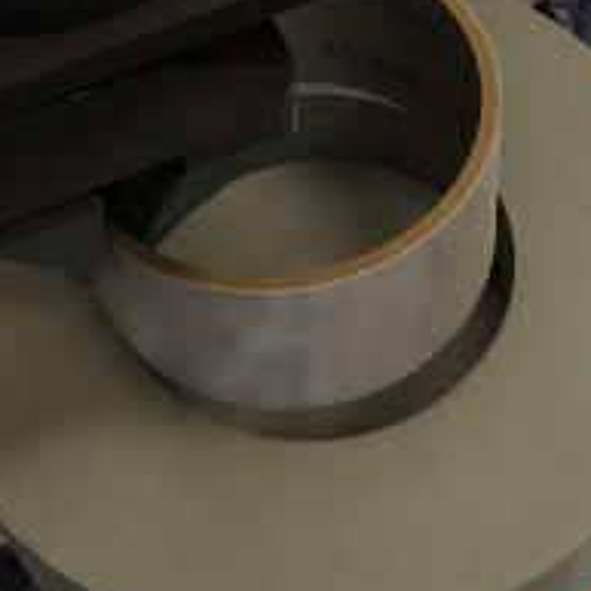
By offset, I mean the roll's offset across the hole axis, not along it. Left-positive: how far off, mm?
3 mm
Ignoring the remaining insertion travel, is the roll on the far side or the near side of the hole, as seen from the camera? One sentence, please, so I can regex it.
It is on the far side.
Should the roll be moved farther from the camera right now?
No
